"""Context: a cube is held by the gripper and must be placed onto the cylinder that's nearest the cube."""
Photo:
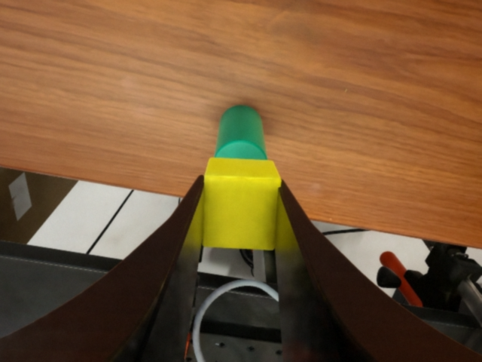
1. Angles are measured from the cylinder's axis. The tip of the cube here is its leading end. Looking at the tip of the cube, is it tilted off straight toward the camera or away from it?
Away
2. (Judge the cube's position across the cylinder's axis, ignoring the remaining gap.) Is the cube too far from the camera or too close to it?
Too close to the camera, by 2.4 mm.
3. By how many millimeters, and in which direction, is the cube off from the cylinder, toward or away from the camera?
2.4 mm toward the camera
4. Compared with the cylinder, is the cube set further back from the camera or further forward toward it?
Further forward
